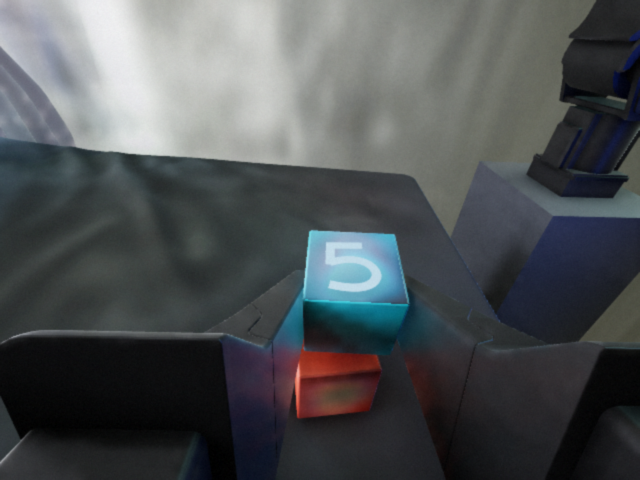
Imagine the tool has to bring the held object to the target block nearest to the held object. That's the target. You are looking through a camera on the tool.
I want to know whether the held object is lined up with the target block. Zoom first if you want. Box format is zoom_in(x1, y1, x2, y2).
zoom_in(230, 180, 470, 420)
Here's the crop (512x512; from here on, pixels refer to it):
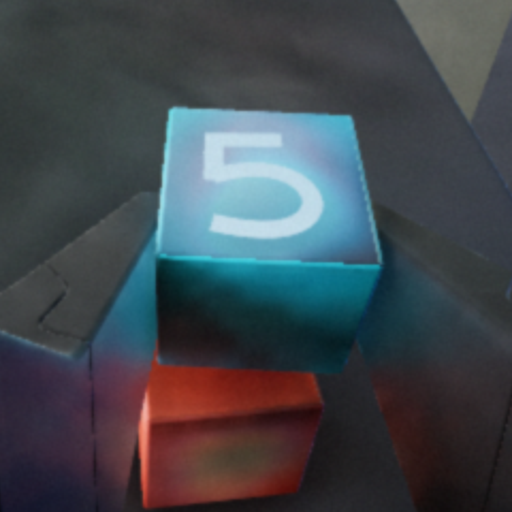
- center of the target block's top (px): [223, 337]
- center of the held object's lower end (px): [247, 291]
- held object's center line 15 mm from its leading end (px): [255, 239]
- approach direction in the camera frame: [-0.06, 0.82, 0.57]
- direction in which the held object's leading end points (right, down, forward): [-0.03, 0.73, 0.68]
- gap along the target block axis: 0.009 m
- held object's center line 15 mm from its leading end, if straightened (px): [257, 230]
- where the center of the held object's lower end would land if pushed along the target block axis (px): [242, 323]
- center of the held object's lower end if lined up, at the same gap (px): [227, 304]
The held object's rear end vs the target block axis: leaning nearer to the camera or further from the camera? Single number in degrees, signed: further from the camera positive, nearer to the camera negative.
-8.0
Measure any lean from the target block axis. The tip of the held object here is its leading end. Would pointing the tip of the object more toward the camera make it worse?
No
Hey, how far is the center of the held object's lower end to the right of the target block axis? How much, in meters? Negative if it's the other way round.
0.003
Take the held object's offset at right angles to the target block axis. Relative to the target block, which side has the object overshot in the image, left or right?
Right
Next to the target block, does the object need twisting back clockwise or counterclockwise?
counterclockwise
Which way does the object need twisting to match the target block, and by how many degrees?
Counterclockwise, 9.3°
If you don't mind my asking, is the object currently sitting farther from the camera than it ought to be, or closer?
farther
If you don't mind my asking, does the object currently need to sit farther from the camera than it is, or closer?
closer
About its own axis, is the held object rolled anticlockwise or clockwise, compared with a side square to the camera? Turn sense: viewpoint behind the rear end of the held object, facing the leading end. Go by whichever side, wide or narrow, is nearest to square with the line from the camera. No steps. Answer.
anticlockwise
